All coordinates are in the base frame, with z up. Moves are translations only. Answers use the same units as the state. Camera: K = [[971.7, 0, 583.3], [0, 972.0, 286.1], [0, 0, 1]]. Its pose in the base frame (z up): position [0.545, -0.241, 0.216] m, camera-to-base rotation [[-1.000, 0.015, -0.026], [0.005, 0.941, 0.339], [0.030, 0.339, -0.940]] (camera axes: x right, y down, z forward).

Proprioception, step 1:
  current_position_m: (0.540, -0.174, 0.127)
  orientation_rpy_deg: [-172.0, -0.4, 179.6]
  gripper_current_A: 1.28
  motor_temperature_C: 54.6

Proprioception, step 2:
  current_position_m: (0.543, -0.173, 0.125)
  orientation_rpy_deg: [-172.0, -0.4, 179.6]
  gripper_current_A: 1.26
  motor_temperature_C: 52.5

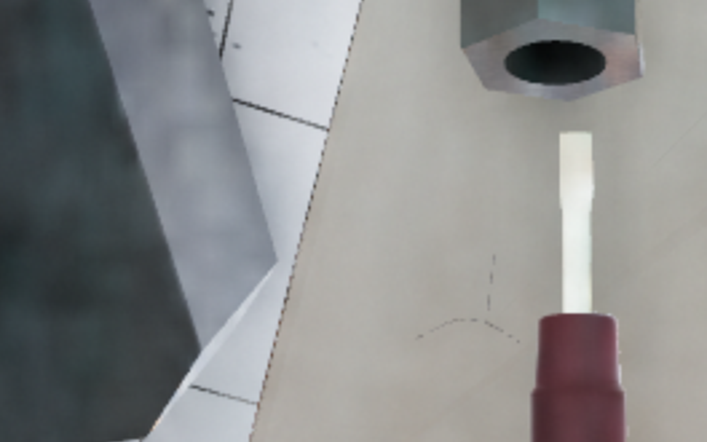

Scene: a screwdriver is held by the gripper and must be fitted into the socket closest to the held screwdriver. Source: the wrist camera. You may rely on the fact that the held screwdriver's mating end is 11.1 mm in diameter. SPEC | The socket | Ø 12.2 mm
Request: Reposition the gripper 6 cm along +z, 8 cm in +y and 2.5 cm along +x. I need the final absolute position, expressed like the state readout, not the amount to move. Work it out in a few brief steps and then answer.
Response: Now at (0.543, -0.173, 0.125)
Move by (0.025, 0.080, 0.060)
x: 0.543 + 0.025 = 0.568
y: -0.173 + 0.080 = -0.093
z: 0.125 + 0.060 = 0.185
So: (0.568, -0.093, 0.185)
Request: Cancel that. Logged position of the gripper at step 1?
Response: (0.540, -0.174, 0.127)
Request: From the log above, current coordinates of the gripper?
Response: (0.543, -0.173, 0.125)
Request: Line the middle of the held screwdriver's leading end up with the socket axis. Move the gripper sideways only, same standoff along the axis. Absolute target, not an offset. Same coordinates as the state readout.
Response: (0.545, -0.175, 0.128)
